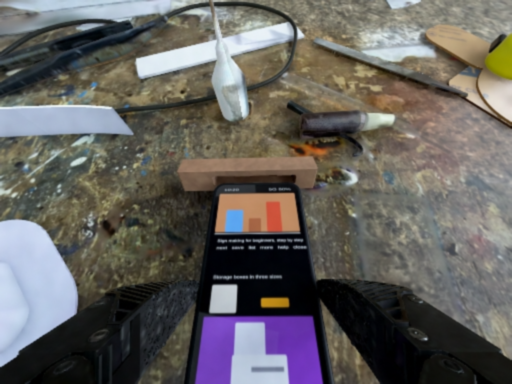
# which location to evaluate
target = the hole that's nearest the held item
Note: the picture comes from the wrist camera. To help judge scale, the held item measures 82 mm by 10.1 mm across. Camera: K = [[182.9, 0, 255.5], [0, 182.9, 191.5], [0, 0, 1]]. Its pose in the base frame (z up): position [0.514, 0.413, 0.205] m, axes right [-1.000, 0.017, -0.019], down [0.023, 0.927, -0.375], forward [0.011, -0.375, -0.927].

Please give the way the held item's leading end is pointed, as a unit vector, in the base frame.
[-0.01, -0.98, -0.22]
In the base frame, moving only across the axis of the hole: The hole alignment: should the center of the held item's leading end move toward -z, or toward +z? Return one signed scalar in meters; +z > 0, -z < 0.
0.0003
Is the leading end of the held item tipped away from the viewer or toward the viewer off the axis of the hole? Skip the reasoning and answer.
Toward
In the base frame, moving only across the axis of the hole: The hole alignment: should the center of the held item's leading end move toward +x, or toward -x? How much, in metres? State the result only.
+x, 0.0026 m
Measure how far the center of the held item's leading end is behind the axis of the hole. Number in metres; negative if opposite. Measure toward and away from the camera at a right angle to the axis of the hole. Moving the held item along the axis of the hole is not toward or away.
0.0003
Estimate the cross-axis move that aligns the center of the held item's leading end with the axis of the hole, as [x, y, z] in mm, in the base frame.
[2.6, -0.2, 0.3]
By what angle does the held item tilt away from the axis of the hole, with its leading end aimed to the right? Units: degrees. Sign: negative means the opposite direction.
0
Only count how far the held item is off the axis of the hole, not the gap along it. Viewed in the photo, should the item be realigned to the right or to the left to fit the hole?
Left
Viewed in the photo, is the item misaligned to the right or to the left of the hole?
Right
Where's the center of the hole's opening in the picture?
(254, 180)
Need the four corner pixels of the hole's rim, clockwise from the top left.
(211, 176), (296, 174), (295, 183), (213, 185)
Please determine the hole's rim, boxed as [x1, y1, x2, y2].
[211, 174, 296, 185]
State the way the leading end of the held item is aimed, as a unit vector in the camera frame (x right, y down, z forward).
[0.00, -0.82, 0.57]
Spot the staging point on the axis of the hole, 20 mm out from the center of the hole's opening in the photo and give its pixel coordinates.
(254, 193)
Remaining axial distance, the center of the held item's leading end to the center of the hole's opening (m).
0.0072 m
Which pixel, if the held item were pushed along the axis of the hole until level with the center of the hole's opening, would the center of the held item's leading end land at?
(256, 180)
